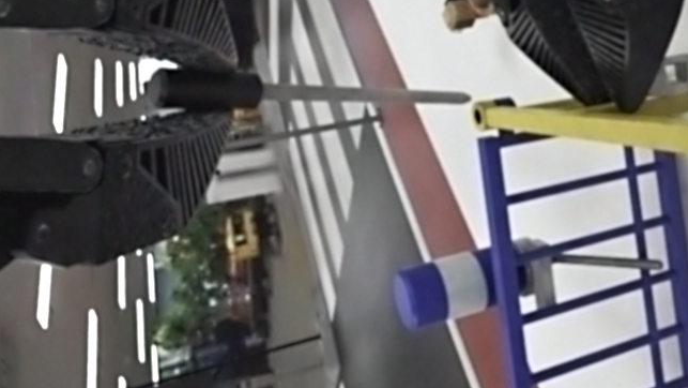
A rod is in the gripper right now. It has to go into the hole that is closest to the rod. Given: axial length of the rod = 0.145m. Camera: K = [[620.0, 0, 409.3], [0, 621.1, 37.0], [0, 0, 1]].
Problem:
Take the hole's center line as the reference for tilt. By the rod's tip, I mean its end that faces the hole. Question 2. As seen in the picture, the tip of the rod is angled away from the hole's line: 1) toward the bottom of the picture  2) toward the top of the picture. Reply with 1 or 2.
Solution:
1

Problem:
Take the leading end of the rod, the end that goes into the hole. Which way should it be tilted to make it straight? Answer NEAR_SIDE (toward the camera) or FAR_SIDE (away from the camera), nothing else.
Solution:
NEAR_SIDE

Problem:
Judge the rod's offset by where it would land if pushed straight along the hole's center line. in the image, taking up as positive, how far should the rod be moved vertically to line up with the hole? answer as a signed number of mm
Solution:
-9 mm
